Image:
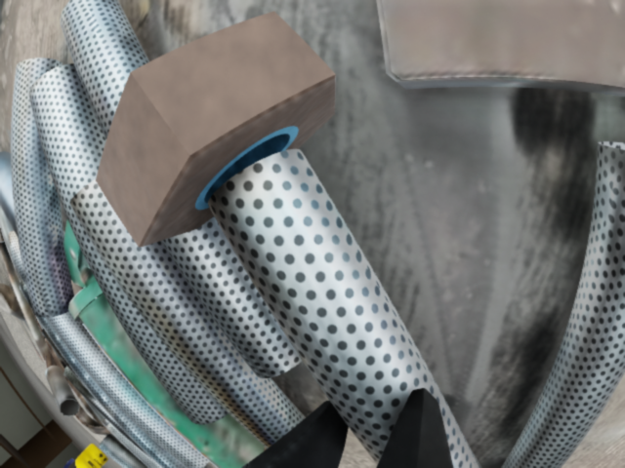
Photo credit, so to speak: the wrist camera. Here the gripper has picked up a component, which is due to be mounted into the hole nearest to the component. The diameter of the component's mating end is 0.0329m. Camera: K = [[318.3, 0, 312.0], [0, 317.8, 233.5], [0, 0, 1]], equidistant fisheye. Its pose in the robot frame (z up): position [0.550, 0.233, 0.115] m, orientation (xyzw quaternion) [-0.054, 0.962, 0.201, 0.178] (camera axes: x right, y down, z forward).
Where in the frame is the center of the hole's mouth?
[247, 169]
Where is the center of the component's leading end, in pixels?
[255, 179]
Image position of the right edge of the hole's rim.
[290, 136]
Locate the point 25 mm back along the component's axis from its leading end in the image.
[297, 250]
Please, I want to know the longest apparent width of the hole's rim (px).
107
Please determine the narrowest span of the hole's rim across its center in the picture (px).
23
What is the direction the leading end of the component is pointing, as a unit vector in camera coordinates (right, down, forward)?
[-0.51, -0.86, 0.00]
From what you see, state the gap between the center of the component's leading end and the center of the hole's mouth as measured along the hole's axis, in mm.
4.6
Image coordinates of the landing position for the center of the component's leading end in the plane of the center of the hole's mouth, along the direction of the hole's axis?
[246, 168]
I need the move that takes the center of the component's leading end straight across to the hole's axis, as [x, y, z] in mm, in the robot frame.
[0.9, 0.9, -2.1]
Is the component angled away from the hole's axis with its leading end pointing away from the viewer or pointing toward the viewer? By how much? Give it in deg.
4° away
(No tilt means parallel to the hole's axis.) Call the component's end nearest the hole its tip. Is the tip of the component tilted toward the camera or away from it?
away
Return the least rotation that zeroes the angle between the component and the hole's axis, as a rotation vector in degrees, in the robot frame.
[-6, -5, 5]
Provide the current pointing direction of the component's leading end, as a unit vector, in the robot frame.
[0.63, -0.77, -0.13]
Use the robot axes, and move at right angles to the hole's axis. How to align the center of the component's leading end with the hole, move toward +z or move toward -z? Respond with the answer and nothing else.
-z
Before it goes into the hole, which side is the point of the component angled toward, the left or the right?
It's angled toward the right.
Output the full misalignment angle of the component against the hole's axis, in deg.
9
